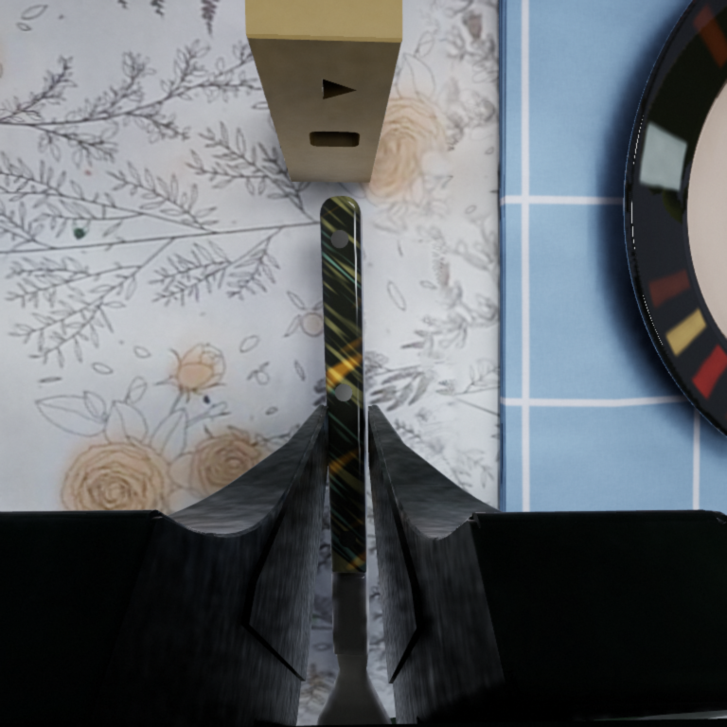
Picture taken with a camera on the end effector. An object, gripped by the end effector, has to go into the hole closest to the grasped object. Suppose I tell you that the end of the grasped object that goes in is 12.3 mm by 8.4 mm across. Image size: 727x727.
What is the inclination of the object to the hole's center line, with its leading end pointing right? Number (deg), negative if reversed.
-1

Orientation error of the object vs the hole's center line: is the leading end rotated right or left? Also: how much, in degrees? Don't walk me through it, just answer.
1° left
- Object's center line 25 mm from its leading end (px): (342, 281)

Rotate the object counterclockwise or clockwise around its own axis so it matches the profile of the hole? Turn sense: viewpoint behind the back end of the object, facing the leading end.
Clockwise
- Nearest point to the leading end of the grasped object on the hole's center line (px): (335, 196)
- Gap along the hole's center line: 16.8 mm
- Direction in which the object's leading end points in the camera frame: [-0.02, -1.00, -0.07]
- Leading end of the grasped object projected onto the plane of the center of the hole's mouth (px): (340, 141)
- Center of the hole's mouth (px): (334, 139)
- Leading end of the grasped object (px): (340, 198)

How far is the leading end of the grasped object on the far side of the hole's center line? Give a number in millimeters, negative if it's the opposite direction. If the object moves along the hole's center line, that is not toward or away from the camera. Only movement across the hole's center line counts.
1.6

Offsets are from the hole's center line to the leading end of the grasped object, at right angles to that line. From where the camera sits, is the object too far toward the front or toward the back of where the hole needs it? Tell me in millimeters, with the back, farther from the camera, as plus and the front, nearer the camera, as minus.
+1.6 mm
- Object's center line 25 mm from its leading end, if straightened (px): (341, 281)
